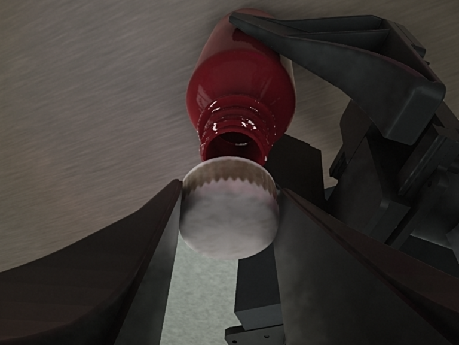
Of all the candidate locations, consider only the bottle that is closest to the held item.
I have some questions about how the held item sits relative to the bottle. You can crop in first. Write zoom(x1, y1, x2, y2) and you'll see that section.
zoom(110, 80, 300, 270)
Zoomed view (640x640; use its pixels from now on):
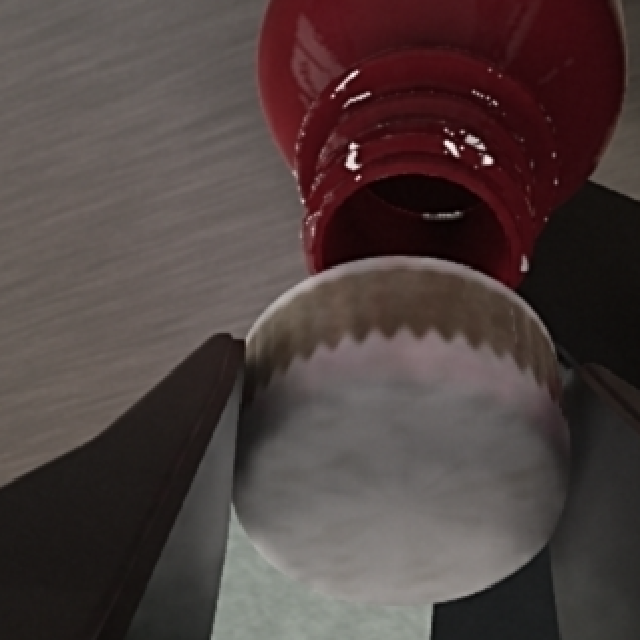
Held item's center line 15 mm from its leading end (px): (402, 503)
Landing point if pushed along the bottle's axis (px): (419, 226)
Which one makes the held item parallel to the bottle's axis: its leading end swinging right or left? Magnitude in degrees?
Right, 7.1°
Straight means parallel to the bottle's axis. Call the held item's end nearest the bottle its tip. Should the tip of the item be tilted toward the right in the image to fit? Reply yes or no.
yes
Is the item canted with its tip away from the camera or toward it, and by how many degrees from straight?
Tip toward the camera, 4.1°
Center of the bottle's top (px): (415, 257)
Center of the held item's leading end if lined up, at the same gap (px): (393, 417)
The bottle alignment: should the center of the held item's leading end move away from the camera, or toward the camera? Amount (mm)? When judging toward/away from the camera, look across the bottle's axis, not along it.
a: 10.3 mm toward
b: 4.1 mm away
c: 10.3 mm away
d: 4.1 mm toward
b
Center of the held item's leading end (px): (397, 383)
